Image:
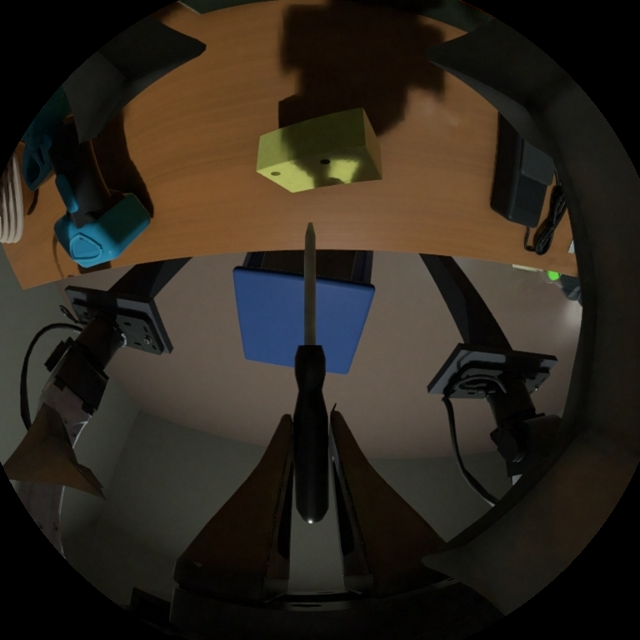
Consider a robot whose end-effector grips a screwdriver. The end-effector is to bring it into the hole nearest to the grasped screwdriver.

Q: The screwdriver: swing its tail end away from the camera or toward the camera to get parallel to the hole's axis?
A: away

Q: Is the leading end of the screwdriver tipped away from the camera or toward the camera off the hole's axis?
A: away

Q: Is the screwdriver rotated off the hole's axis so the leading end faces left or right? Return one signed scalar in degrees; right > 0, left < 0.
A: -0.7
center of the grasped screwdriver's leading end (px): (310, 223)
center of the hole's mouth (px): (325, 161)
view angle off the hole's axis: 60.0°
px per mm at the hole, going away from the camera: 0.9
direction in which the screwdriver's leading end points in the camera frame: [-0.01, -0.99, 0.11]
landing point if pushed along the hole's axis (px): (311, 162)
